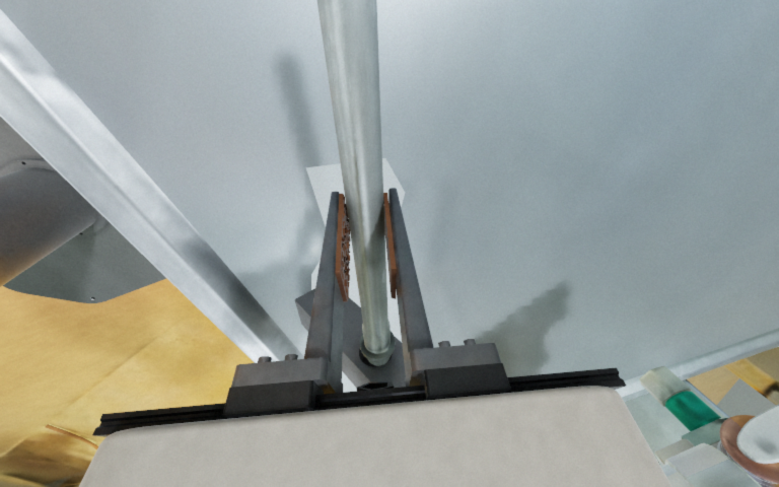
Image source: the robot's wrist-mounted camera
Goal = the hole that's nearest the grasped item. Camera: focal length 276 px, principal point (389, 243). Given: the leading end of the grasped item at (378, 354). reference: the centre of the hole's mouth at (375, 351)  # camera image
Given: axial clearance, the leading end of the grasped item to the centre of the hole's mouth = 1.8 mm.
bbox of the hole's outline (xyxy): [358, 337, 392, 366]
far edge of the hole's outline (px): (374, 337)
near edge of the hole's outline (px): (376, 366)
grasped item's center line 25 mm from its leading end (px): (377, 340)
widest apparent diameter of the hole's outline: 34 px
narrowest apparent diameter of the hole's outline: 29 px
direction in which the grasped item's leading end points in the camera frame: [0.02, 0.75, 0.66]
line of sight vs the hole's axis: 36°
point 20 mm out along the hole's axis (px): (374, 337)
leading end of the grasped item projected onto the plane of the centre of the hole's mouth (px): (378, 356)
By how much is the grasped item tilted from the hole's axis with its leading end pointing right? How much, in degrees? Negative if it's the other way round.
1
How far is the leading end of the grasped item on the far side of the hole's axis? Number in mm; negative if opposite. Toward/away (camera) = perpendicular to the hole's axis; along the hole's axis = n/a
-5.0
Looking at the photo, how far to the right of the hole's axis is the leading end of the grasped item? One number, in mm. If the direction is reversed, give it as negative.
2.3
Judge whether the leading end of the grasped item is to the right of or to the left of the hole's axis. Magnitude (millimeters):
right, 2.3 mm
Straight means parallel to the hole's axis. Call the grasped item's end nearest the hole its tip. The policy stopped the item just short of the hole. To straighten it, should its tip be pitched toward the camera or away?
Its tip should be pitched toward the camera.
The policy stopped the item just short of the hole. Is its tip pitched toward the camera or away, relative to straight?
Its tip is pitched away from the camera.
